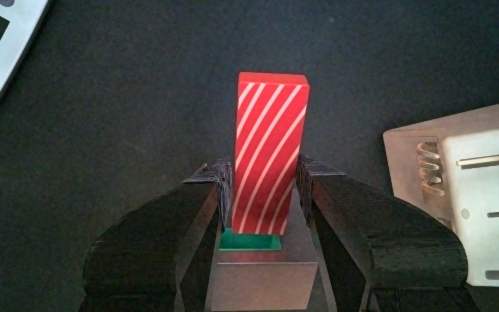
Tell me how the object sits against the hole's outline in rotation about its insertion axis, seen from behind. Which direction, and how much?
Clockwise, 2.4 degrees
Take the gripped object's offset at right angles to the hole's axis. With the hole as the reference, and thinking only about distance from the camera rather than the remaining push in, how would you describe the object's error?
Further from the camera than the target
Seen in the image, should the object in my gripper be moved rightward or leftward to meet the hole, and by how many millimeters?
Leftward, 4.5 mm
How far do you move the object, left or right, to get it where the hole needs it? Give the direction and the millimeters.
4.5 mm left
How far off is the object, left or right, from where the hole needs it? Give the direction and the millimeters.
4.5 mm right
